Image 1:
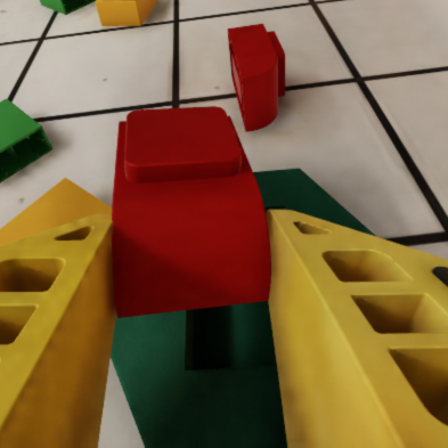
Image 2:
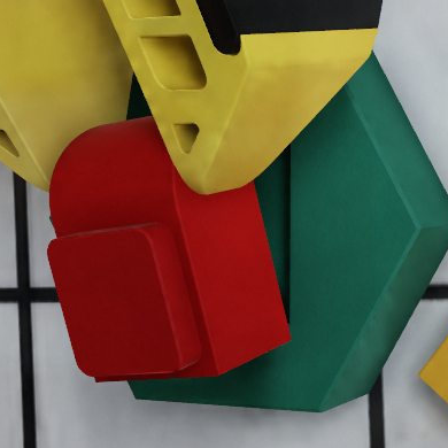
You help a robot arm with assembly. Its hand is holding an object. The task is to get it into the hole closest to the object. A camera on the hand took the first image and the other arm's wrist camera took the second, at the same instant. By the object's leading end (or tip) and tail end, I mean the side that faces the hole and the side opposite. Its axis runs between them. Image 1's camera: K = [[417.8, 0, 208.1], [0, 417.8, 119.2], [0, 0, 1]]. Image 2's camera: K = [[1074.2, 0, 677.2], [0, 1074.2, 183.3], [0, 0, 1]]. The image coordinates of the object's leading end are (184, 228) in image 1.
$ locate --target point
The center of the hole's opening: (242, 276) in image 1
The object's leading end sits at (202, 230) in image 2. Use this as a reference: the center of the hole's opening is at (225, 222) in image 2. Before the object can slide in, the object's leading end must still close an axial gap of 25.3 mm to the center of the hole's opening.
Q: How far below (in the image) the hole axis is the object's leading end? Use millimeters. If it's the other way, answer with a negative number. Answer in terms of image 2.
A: 1
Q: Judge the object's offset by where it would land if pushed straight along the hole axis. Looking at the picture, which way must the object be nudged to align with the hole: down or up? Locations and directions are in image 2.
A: Up
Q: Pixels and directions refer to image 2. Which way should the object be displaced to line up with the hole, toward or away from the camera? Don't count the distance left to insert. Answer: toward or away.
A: away
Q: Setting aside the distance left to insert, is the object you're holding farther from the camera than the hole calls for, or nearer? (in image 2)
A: Nearer
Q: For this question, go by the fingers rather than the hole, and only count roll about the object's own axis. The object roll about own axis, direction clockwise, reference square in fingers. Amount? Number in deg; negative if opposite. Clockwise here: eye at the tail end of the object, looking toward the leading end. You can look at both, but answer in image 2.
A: -6
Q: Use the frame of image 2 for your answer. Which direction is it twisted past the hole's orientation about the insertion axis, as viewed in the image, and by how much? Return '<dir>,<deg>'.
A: counterclockwise,8
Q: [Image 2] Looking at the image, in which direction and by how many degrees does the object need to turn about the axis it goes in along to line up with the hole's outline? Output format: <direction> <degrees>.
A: clockwise 8
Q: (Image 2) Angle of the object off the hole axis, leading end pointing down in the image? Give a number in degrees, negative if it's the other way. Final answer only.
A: -10
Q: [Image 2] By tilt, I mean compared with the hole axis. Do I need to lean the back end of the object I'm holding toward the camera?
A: Yes.
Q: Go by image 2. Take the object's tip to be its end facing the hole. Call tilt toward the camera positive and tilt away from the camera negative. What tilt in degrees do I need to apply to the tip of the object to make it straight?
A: -9°
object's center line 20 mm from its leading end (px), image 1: (183, 163)
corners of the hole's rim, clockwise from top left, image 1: (189, 213), (286, 205), (316, 363), (184, 370)
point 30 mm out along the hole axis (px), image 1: (235, 211)
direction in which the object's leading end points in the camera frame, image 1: [-0.02, 0.88, 0.48]
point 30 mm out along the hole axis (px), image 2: (127, 230)
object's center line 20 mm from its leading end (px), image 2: (119, 256)
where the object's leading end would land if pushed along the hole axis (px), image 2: (278, 223)
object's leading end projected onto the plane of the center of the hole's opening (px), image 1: (196, 280)
